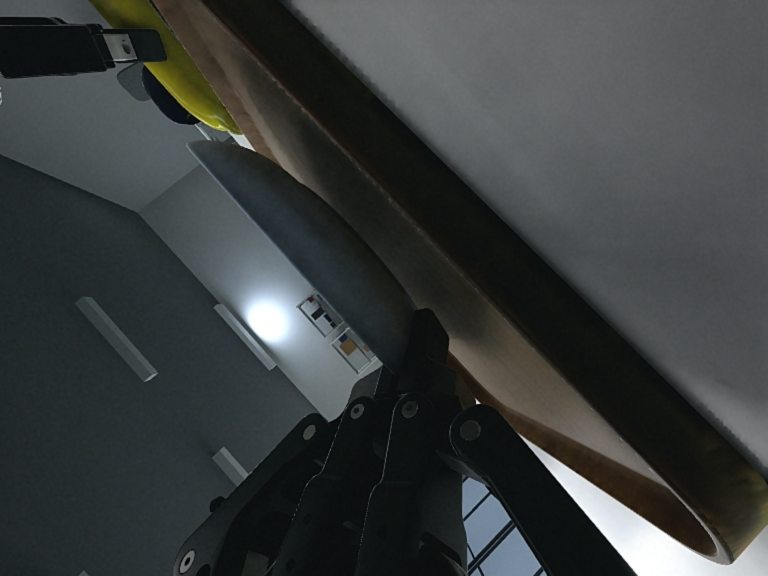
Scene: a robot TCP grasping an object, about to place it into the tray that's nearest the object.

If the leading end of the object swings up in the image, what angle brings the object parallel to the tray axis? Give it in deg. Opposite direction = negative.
-1
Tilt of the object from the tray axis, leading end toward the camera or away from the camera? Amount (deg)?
Away, 2°
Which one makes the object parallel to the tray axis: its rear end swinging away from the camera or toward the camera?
Away
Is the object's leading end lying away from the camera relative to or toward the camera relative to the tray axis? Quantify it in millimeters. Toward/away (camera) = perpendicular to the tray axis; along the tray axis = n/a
Hard to tell from this view: probably between 0 mm and 19 mm away. I'd look again from closer, or from another side.
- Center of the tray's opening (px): [365, 255]
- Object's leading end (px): [359, 261]
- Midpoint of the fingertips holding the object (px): [423, 325]
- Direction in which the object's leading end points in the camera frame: [0.73, -0.67, 0.14]
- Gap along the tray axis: 5 mm
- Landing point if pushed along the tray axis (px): [365, 256]
